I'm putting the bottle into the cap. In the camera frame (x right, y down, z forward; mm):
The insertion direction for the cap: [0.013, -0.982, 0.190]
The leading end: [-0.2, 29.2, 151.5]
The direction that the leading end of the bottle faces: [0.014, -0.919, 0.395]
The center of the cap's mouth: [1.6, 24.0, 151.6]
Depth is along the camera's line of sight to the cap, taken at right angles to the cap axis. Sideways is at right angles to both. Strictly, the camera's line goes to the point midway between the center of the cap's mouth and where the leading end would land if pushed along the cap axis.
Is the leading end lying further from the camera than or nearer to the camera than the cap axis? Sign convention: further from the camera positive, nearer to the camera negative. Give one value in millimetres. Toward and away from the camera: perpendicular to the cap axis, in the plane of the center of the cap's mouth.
0.9

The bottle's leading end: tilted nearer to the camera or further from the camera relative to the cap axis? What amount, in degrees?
12.3 degrees further

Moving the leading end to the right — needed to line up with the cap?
Yes
